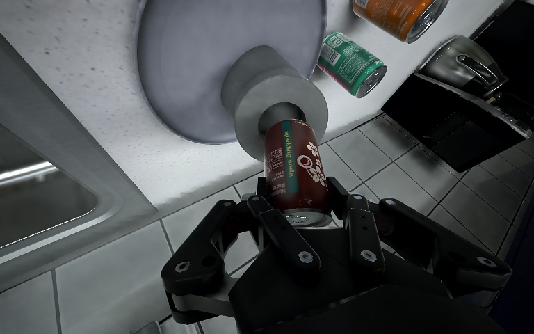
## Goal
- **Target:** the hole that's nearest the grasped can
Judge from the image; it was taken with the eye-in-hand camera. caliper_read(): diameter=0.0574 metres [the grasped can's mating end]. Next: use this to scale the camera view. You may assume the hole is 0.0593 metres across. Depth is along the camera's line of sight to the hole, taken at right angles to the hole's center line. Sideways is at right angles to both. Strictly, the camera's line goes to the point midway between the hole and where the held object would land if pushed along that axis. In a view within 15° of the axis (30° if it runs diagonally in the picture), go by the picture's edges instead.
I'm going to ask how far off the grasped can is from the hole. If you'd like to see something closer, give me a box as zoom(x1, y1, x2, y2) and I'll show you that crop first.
zoom(220, 80, 400, 260)
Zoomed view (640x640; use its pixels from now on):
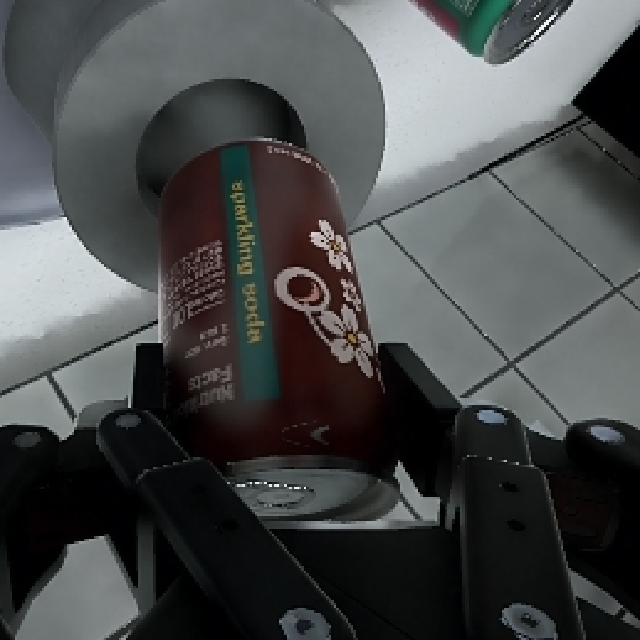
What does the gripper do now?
Tilt the grasped can's rear end 12° to the right and 13° toward the viewer, pivoting on its leading end. Shift the grasped can 0.36 cm to the left and 0.51 cm toward the viewer. Then push it straight in.
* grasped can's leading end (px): (245, 192)
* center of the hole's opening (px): (222, 166)
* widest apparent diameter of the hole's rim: 177 px
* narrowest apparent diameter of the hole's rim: 156 px
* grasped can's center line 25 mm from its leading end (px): (251, 250)
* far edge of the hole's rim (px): (250, 232)
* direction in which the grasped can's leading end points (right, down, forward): [-0.01, -0.82, 0.58]
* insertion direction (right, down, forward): [-0.11, -0.61, 0.79]
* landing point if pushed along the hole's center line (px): (236, 173)
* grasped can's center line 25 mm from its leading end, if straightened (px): (262, 231)
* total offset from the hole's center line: 0.62 cm
